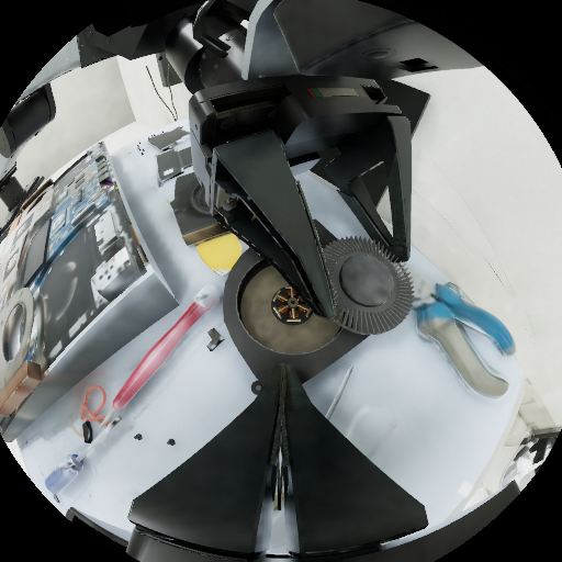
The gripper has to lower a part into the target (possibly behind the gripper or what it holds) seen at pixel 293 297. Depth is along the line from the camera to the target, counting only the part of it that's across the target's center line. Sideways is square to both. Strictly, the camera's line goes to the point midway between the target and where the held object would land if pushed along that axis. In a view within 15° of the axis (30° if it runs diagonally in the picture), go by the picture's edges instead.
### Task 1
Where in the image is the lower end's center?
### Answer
(364, 282)
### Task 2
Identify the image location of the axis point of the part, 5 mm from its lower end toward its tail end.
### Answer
(368, 278)
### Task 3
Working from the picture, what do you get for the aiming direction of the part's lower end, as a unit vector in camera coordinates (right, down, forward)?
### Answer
[-0.01, 0.49, 0.87]
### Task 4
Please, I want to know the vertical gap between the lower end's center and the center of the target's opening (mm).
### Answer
5.5 mm
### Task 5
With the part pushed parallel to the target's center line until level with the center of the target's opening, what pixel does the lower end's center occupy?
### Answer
(361, 287)
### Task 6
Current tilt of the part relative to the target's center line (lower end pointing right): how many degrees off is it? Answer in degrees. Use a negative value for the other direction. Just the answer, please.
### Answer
-1
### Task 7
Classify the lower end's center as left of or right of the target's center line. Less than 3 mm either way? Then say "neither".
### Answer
right
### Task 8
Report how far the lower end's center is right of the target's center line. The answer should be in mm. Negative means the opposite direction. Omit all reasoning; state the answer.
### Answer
33.1
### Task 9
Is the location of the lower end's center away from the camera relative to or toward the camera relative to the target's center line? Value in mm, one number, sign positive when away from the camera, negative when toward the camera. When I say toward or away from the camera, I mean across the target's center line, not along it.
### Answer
22.0
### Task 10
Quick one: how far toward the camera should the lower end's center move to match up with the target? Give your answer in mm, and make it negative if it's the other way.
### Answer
22.0
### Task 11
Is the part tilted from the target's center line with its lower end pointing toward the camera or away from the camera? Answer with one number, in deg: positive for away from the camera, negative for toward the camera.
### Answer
0
